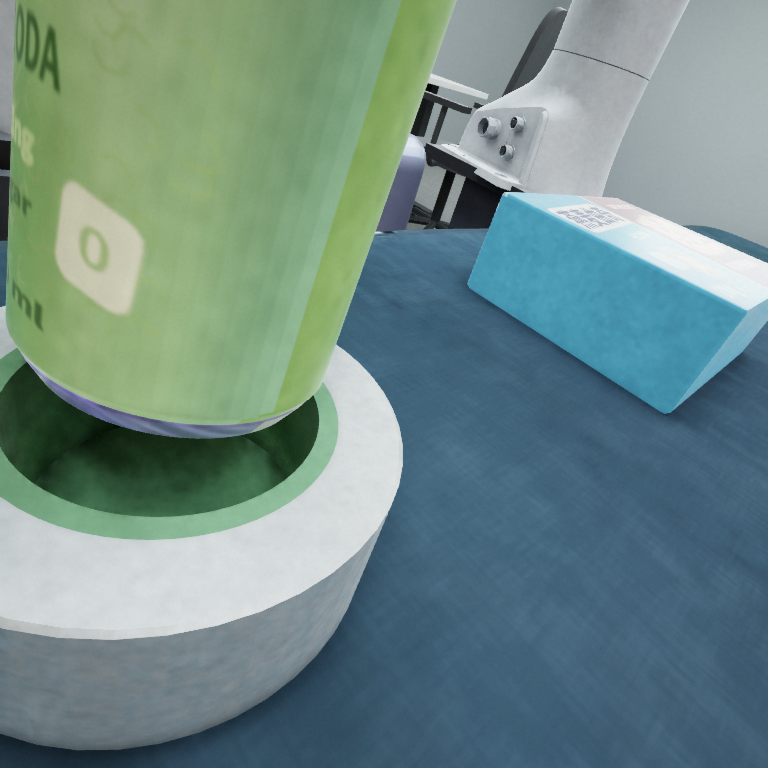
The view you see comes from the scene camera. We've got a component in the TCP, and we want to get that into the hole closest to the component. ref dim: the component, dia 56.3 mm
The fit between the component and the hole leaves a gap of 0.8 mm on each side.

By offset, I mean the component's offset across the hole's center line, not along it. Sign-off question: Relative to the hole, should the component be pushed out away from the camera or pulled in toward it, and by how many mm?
In toward the camera, 4.8 mm
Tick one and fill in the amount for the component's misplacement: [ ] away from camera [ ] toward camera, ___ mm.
Away from camera, 4.8 mm
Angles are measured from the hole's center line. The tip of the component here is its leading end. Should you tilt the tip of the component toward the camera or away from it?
away
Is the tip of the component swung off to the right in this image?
No.
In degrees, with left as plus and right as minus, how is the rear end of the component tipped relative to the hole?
-7°
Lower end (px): (179, 364)
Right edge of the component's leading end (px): (299, 383)
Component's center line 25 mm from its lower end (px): (203, 246)
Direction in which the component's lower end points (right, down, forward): [-0.35, 0.84, 0.42]
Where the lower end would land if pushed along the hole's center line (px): (178, 385)
